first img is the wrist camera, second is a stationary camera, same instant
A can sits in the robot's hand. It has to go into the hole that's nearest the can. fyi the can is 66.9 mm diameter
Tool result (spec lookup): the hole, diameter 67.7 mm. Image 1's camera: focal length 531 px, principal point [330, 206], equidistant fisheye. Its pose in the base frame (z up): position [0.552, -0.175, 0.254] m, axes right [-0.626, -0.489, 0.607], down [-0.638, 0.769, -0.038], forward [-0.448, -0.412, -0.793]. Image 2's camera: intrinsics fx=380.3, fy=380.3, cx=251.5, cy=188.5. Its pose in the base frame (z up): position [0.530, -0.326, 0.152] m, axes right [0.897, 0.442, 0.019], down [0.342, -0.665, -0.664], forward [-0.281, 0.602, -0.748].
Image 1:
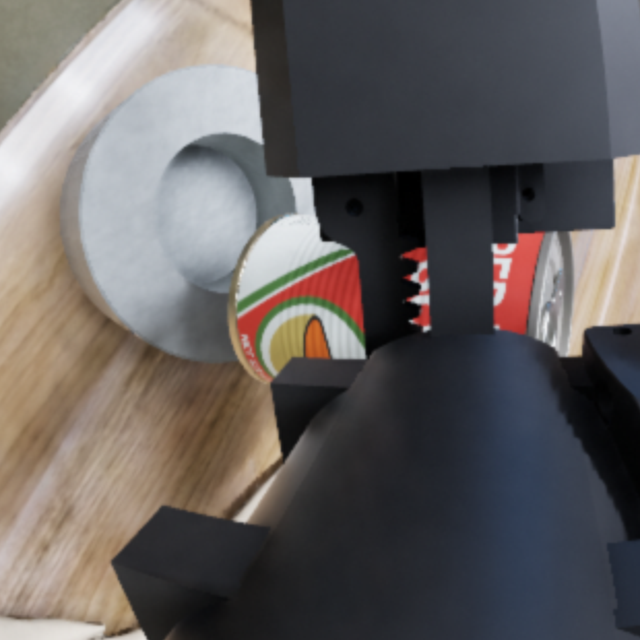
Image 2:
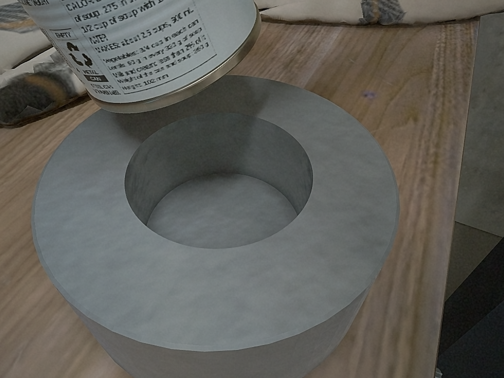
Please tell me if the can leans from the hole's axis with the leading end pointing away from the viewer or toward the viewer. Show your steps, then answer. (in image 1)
Leading end at [288, 299]
50 mm back along its center line: [405, 315]
If it were straight, that would be at [375, 316]
The difference has a component of 35.8 px away from the viewer
At about 2.21 px/mm, that's 35.8 / 2.21 = 16.2 mm
Its tail end leans asin(16.2 / 50) = 19° that way, so its leading end points toward the viewer
So: Toward
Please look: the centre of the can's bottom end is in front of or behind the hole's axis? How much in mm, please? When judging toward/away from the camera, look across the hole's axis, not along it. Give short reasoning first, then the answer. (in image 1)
Image 1: leading end at [288, 299], hole at [230, 212]
Image 2: leading end at [173, 50], hole at [219, 169]
Let g be the gap along the axis, d the offset away from image 1's camera, and s the offset downward in image 1
s ≈ 33.4 mm
In image 1 it looks 19.9 mm out along the axis: 0.45 g + 0.88 d - 0.15 s = 19.9
In image 2 it looks 43.9 mm out along the axis: 0.7 g - 0.01 d + 0.71 s = 43.9
Solving: g = 29.0 mm, d = 13.5 mm
So: Behind, 13.5 mm
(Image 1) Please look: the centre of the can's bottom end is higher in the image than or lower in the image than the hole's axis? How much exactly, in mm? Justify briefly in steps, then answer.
Leading end at [288, 299], hole at [230, 212]
Gap along the axis ≈ 29.0 mm
Pushed straight in, it lands at [251, 292]
Its miss has a component of 78.3 px toward the bottom of the picture
Scale that way ≈ 2.35 px/mm
Offset = 78.3 / 2.35 = 33.3 mm
So: Lower, 33.3 mm
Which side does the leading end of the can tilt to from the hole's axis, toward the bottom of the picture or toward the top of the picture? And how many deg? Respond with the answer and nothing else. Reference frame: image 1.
Up, 1°
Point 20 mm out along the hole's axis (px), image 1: [252, 211]
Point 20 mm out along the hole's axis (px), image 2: [217, 126]
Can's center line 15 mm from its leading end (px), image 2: [152, 11]
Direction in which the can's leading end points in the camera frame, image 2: [0.30, 0.61, 0.73]
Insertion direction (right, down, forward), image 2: [-0.02, 0.66, 0.75]
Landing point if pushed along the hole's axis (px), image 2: [182, 115]
